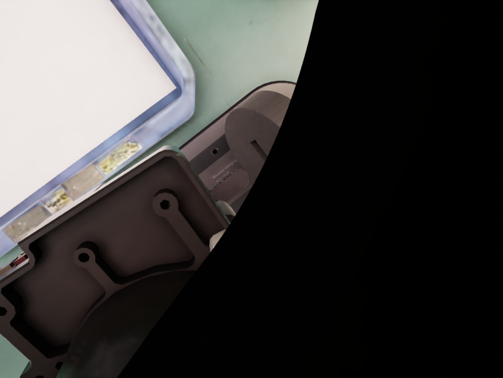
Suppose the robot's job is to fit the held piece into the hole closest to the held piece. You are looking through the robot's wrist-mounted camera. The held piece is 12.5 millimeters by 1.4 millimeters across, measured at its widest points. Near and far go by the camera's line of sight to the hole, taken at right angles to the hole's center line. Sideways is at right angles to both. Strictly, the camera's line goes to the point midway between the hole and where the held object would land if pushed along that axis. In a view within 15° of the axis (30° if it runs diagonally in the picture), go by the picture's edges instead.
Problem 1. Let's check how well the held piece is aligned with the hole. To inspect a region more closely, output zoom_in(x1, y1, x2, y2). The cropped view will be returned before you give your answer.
zoom_in(210, 120, 310, 220)
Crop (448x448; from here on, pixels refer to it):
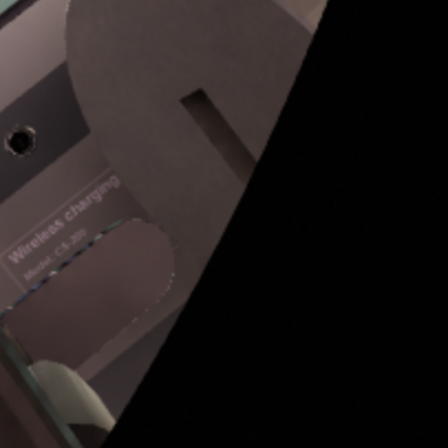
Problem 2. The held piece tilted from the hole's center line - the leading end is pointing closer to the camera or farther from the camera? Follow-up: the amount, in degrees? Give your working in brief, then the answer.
If it were straight, the held piece would be seen about 61° from end-on
It's seen about 66° from end-on
Its rear end leans 66 - 61 = 5° farther from the camera, so its leading end points closer to the camera
Final answer: 5° closer
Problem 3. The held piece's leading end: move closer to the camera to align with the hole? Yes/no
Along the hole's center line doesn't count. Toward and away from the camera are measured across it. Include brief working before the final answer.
Leading end at (165, 238), hole at (226, 142)
Gap along the axis ≈ 16.3 mm
Pushed straight in, it lands at (236, 170)
Its miss has a component of 11.7 px farther from the camera
Scale that way ≈ 3.82 px/mm
Offset = 11.7 / 3.82 = 3.1 mm
Final answer: yes
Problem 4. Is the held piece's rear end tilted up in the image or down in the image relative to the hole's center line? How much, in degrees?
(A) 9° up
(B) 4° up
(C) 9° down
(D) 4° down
B
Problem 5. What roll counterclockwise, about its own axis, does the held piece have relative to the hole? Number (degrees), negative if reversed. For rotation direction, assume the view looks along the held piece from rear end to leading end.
-8
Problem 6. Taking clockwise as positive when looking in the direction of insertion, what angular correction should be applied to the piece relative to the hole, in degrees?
-8°
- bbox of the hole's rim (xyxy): [178, 87, 274, 194]
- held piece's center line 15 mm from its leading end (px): (87, 302)
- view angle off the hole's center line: 57°
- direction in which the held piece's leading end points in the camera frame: [0.70, -0.60, 0.39]
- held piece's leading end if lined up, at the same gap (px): (154, 210)
